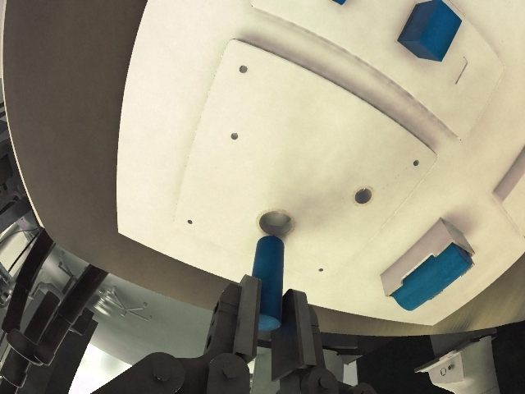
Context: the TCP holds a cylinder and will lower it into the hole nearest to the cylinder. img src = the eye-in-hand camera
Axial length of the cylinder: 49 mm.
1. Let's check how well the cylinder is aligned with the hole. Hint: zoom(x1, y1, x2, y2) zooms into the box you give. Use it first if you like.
zoom(190, 180, 350, 340)
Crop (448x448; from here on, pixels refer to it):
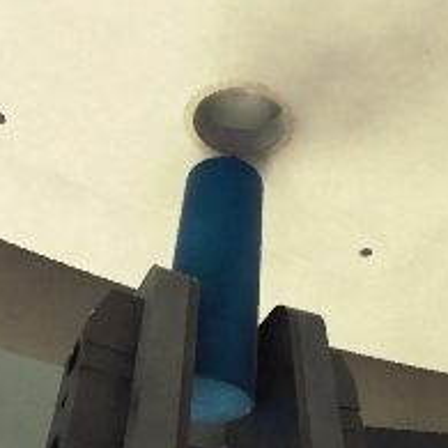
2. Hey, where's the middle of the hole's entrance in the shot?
(239, 124)
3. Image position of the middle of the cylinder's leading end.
(224, 184)
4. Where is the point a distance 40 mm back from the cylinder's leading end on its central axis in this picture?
(208, 353)
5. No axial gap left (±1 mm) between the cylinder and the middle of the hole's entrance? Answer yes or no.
no
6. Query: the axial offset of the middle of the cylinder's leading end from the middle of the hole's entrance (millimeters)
5.7 mm
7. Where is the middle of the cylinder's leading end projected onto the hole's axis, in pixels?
(237, 144)
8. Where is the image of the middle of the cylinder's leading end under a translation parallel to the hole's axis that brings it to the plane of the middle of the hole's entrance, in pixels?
(227, 164)
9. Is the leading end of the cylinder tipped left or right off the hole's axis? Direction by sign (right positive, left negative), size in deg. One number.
-1
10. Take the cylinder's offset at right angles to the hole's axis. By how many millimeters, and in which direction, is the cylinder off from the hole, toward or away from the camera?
11.6 mm away from the camera
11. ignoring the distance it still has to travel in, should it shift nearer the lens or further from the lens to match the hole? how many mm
nearer the lens, 11.6 mm
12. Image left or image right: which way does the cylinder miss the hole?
Image left
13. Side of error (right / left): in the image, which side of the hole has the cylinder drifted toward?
Left
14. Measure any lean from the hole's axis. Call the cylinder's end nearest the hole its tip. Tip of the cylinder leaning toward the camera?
No
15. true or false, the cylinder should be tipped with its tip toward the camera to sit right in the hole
true
